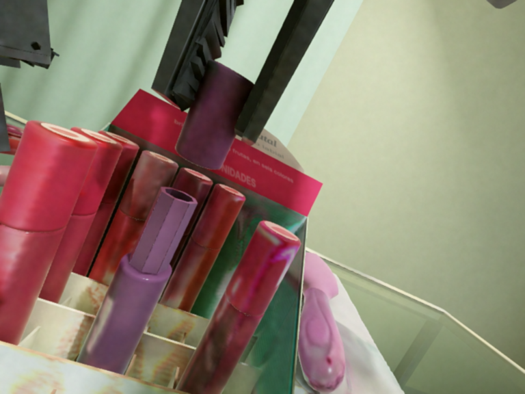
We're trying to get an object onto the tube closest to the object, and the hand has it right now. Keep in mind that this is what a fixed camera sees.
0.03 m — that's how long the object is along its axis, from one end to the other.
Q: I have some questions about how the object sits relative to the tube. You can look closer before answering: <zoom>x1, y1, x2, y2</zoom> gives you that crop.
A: <zoom>90, 50, 270, 230</zoom>
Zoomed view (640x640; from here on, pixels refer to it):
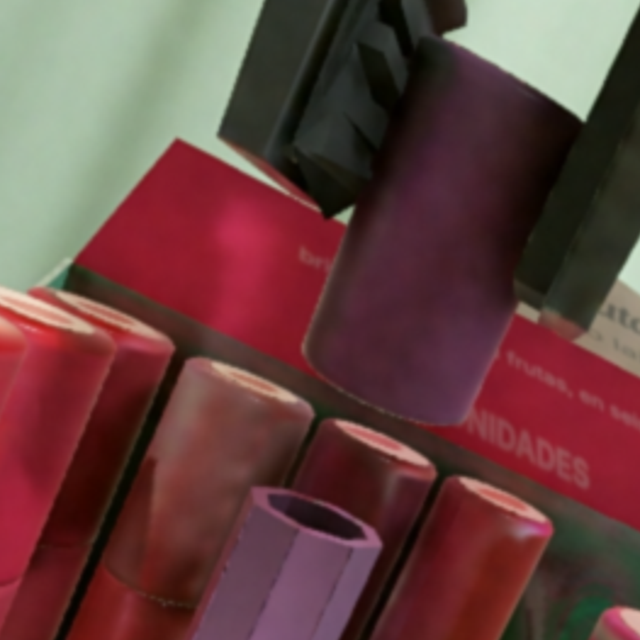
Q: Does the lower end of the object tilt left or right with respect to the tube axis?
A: right
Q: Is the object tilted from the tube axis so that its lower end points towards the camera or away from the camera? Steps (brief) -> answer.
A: If it were straight, the object would be seen about 85° from end-on
It's seen about 73° from end-on
Its top leans 85 - 73 = 12° towards the camera, so its lower end points away from the camera
Answer: away
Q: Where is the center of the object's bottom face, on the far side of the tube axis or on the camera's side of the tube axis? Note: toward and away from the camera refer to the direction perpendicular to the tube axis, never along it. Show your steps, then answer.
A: Lower end at [386, 384], tube at [318, 516]
Gap along the axis ≈ 13.5 mm
Pushed straight on, it lands at [331, 504]
Its miss has a component of 15.8 px away from the camera
Scale that way ≈ 2.48 px/mm
Offset = 15.8 / 2.48 = 6.4 mm
Answer: far side
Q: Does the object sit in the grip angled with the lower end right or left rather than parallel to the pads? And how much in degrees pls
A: 0°
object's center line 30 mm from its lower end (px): [512, 83]
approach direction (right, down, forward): [-0.45, 0.89, 0.11]
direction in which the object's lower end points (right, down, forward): [-0.46, 0.83, 0.32]
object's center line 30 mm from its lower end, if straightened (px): [516, 100]
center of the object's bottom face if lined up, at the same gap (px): [377, 386]
